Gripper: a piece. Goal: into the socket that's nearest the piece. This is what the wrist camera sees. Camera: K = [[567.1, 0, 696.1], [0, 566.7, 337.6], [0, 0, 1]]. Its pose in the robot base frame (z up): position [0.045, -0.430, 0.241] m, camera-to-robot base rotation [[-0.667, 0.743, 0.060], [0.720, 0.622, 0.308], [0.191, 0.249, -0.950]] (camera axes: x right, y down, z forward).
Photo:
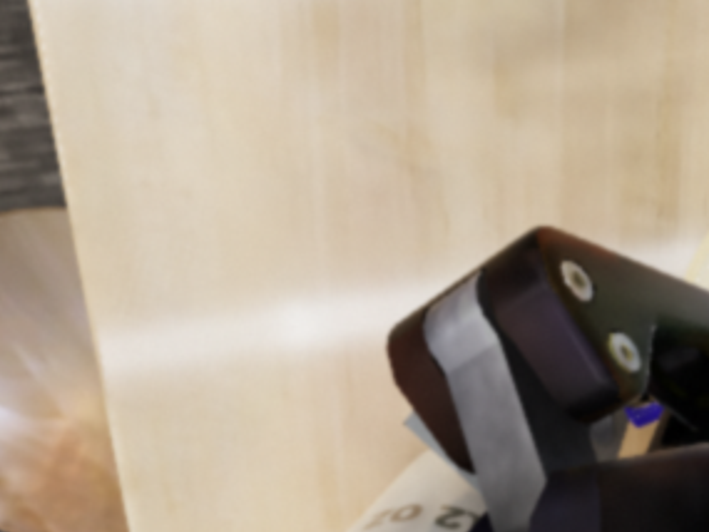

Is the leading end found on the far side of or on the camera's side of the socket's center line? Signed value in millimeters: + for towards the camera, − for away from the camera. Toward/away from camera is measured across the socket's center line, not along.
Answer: 2.2
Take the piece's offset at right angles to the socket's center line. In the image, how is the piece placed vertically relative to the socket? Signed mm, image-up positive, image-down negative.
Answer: -3.9 mm
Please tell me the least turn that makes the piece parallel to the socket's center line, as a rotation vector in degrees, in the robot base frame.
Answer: [1, 4, 0]
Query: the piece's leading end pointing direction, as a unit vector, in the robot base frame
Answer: [0.92, -0.22, -0.32]
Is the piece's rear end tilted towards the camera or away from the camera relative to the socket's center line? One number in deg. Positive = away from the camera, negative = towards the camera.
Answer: 4
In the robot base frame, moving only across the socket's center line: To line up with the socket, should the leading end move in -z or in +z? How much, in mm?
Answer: 3.3 mm -z
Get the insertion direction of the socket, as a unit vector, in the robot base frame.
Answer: [0.89, -0.22, -0.39]
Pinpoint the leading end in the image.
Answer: [633, 414]
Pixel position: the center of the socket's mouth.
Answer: [597, 418]
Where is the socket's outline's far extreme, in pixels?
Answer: [609, 412]
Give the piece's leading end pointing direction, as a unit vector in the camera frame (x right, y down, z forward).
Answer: [-0.83, 0.47, 0.29]
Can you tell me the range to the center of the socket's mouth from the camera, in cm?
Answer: 19.1 cm
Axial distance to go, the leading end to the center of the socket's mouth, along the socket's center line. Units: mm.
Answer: 14.3 mm
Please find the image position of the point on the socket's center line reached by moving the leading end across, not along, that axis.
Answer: [631, 401]
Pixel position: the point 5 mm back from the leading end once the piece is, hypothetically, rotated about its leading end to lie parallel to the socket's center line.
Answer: [646, 408]
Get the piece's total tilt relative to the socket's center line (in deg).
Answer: 5
